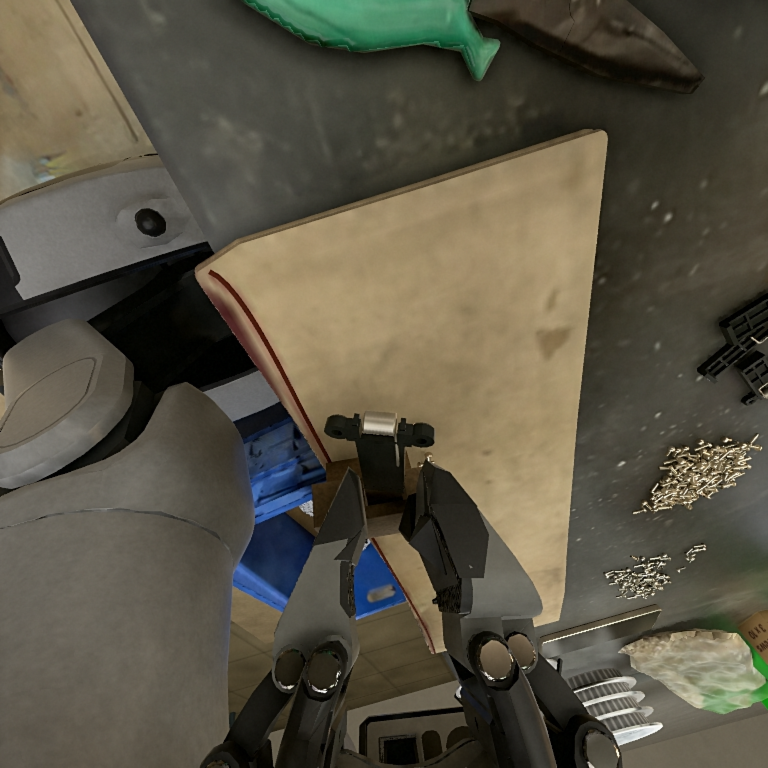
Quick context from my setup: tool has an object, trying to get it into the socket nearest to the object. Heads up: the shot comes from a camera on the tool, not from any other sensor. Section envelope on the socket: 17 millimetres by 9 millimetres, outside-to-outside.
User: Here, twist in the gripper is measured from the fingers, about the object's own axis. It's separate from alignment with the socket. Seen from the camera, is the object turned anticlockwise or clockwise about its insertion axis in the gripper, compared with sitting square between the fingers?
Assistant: Clockwise

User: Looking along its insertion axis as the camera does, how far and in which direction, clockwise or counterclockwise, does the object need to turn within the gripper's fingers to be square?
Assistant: It needs to turn 11° counterclockwise in the fingers.

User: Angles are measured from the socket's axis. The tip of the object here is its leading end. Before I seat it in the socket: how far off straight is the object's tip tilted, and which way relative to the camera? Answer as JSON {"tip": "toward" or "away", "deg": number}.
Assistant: {"tip": "toward", "deg": 5}

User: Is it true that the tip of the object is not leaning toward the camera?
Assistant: No

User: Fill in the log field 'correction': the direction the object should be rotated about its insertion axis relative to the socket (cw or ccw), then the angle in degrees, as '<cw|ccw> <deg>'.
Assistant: ccw 16
